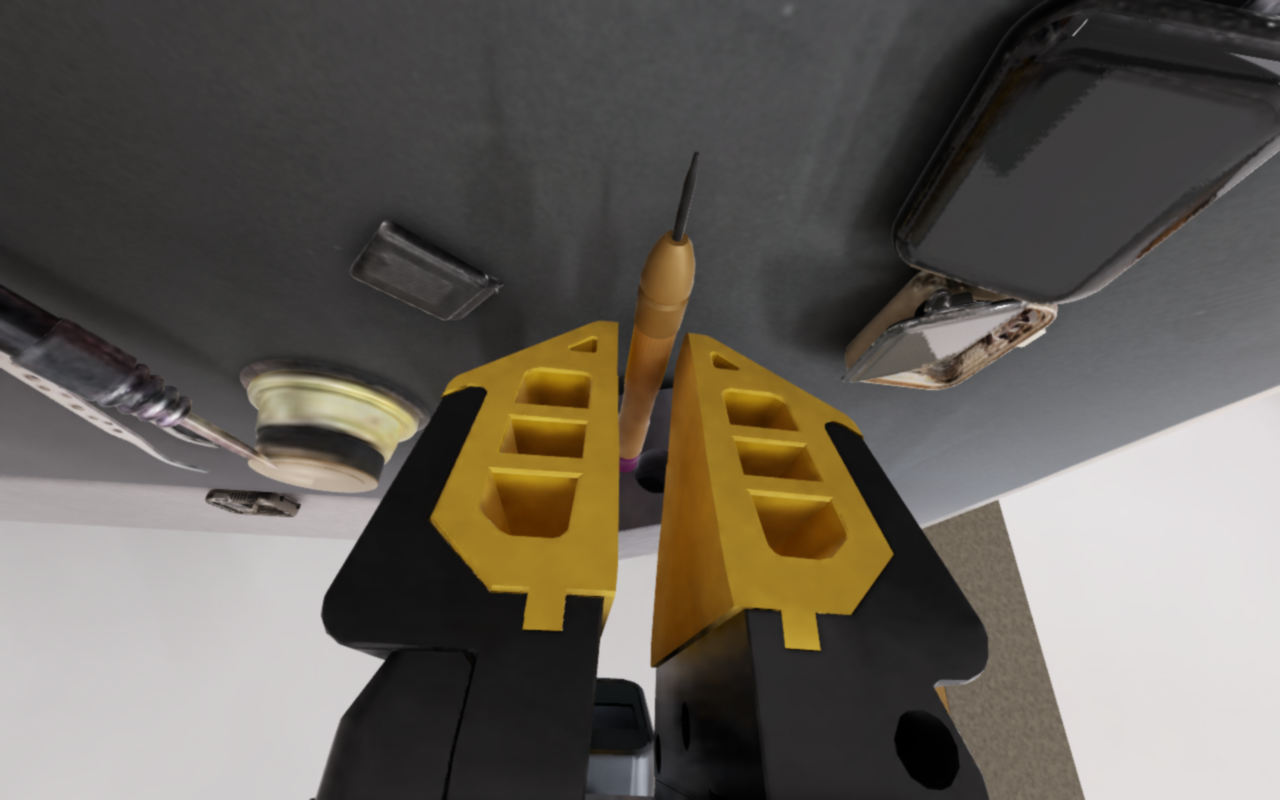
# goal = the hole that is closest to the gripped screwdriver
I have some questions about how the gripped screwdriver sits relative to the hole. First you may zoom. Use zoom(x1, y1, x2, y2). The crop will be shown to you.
zoom(500, 380, 680, 560)
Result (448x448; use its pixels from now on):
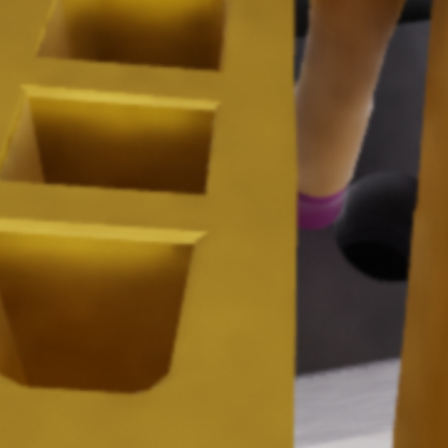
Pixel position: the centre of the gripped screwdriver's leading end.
(309, 200)
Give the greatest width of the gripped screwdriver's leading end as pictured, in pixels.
67 px
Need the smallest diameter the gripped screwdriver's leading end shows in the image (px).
61 px
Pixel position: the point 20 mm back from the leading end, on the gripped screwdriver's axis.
(327, 121)
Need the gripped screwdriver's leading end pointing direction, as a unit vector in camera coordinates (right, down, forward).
[-0.12, 0.51, 0.85]
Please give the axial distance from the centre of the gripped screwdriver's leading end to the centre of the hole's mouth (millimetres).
2 mm
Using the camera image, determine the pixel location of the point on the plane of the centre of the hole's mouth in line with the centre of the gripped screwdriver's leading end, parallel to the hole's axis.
(308, 205)
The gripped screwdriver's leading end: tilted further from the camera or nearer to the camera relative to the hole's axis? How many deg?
Nearer, 5°
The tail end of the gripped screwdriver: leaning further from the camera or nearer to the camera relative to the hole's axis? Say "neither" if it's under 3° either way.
Further
